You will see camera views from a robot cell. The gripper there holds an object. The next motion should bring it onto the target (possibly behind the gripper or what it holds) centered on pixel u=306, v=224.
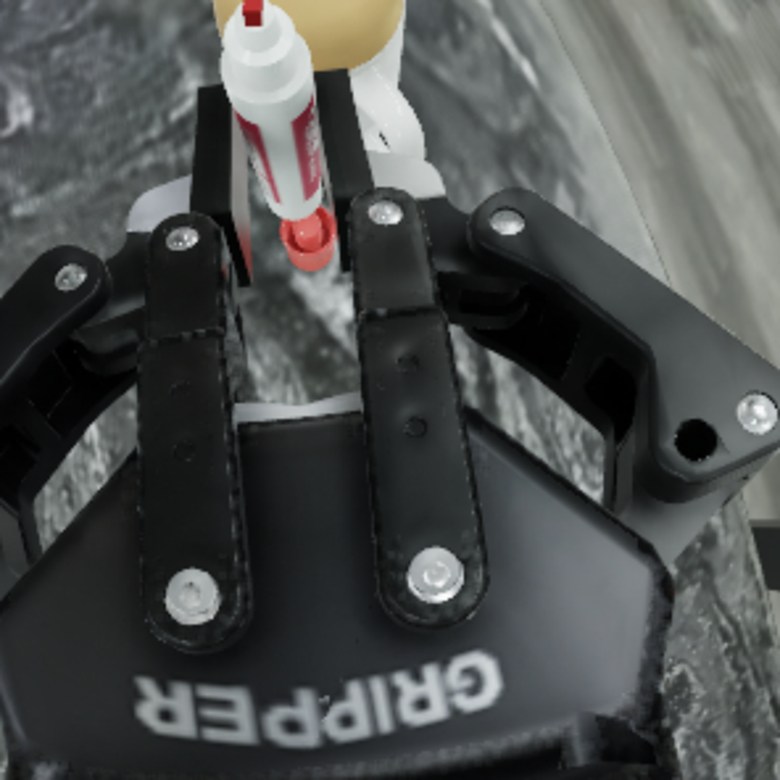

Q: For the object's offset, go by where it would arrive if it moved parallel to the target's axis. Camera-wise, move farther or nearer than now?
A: Nearer

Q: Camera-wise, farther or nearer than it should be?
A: Farther

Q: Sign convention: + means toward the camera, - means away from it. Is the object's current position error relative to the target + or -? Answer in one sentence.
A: The error is -.

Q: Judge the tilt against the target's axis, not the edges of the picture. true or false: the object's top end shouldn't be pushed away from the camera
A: false

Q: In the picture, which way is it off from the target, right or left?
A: left
